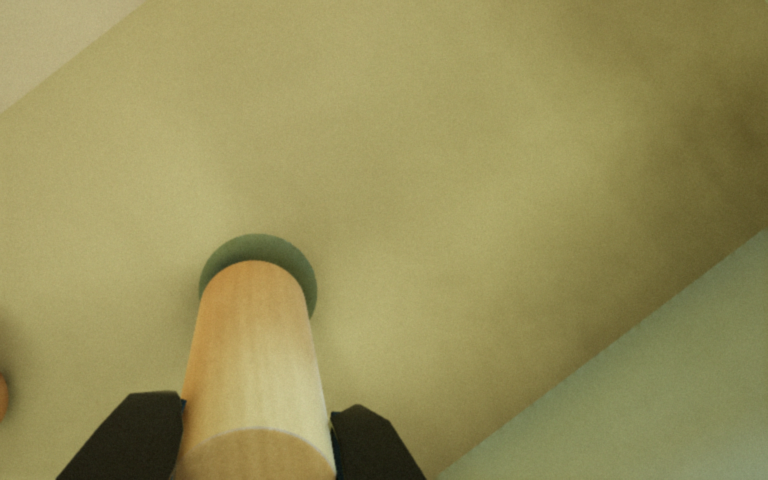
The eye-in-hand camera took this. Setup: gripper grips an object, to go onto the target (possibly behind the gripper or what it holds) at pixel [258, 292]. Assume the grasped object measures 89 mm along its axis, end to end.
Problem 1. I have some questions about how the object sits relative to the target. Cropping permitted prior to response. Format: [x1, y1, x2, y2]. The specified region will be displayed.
[10, 50, 440, 480]
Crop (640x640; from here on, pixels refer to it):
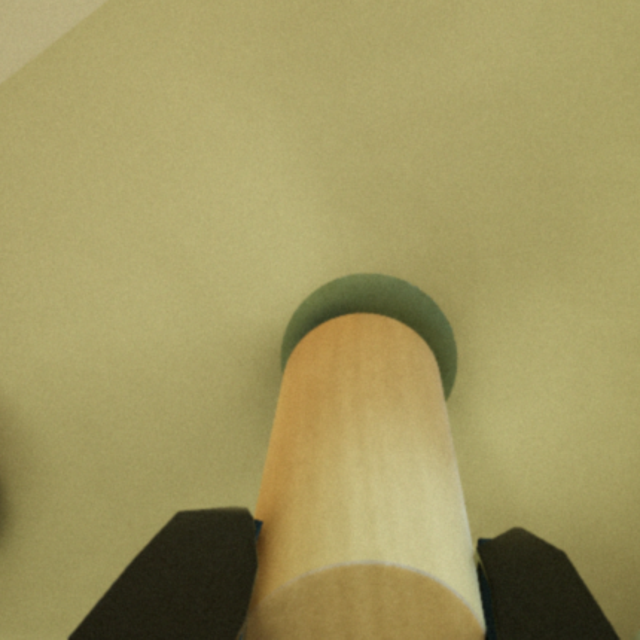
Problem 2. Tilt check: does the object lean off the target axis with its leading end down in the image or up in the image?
Up
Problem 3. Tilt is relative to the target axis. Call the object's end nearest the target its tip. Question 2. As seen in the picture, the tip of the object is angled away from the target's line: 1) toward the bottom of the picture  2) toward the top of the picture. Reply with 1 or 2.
2
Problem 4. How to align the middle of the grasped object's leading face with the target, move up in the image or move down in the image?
Up
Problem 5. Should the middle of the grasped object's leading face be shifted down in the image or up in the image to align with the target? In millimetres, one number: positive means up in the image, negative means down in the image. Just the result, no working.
4
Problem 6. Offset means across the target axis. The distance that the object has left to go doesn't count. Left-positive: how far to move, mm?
-1 mm
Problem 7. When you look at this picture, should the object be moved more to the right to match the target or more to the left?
right
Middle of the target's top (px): [369, 360]
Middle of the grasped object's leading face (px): [362, 386]
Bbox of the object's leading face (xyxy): [282, 312, 440, 457]
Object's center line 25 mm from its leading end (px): [362, 440]
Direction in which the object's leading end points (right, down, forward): [-0.17, -0.27, 0.95]
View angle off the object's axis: 21 degrees
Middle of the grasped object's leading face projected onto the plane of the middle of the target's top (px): [366, 378]
